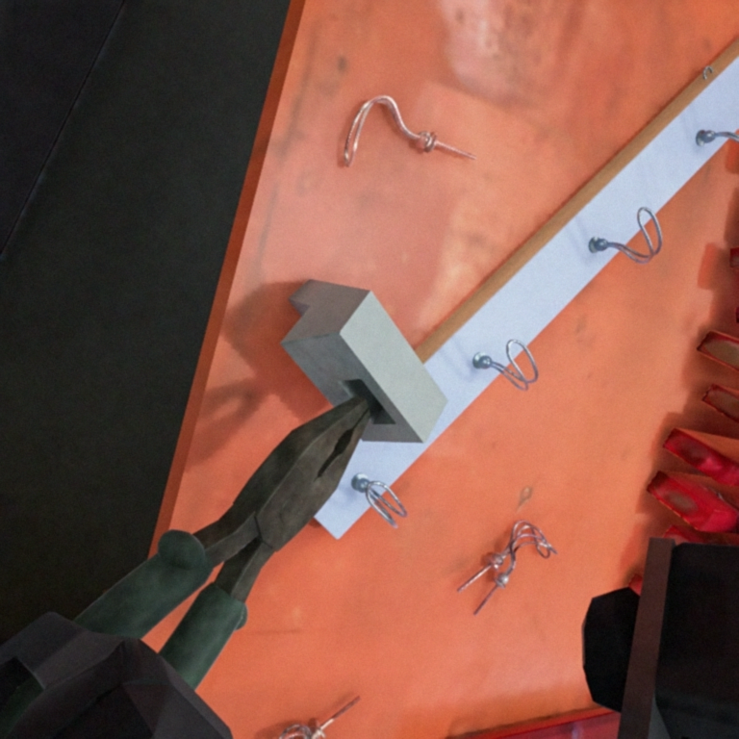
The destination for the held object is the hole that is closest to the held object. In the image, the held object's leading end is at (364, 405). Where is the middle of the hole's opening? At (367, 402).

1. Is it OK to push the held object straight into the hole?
Not yet. Tilt the held object's back end 8 degrees right, pivoting on its leading end. Twist it 21 degrees counterclockwise, as seen from its back end. Then guide it straight in.
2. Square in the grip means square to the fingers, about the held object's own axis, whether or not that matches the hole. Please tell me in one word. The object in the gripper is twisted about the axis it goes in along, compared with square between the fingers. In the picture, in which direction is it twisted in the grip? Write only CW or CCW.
CW
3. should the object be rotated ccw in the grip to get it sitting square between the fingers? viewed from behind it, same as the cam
yes
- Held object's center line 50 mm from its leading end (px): (264, 517)
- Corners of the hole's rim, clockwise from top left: (337, 380), (361, 378), (397, 424), (372, 424)
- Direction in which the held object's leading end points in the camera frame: [0.57, -0.62, 0.54]
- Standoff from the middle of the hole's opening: 1.5 mm
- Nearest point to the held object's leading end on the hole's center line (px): (365, 406)
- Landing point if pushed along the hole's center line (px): (366, 402)
